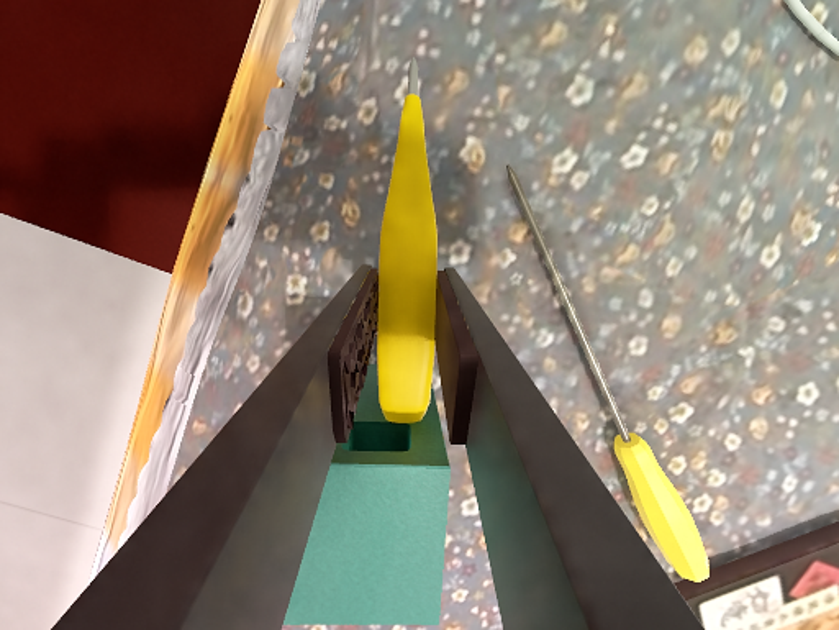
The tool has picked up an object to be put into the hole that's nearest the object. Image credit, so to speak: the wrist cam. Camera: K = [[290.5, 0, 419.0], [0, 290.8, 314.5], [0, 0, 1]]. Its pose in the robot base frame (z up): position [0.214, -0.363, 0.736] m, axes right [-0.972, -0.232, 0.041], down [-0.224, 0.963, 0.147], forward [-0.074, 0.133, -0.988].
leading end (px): [403, 415]
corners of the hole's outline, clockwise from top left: [350, 420], [410, 422], [411, 452], [339, 450]
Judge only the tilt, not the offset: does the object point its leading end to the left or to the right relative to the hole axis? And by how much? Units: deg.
right, 0.9°
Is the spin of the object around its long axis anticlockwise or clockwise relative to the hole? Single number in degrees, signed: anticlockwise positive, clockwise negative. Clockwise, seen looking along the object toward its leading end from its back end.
1.4
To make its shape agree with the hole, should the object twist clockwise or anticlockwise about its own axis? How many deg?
clockwise, 1.4°
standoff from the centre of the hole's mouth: 2.2 mm
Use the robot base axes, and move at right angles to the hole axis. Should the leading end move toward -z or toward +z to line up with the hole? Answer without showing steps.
+z
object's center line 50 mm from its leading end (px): [408, 268]
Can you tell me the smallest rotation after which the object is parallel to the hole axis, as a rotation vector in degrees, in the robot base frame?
[-2, 0, -1]
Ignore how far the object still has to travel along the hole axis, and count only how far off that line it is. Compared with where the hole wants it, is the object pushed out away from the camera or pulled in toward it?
Pushed out
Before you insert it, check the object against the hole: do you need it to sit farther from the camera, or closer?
Closer
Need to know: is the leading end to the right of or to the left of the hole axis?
right
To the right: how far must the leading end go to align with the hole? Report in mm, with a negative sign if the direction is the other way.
-8.1
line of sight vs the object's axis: 64.0°
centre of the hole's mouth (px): [378, 435]
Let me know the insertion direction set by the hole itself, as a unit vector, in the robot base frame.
[-0.18, 0.98, 0.00]
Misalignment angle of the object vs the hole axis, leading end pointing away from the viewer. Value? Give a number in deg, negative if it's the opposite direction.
-1.6
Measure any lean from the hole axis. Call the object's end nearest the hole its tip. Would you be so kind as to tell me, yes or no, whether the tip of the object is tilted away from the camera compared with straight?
No
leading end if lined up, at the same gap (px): [378, 428]
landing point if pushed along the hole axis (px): [403, 421]
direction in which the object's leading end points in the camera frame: [-0.03, 0.99, 0.12]
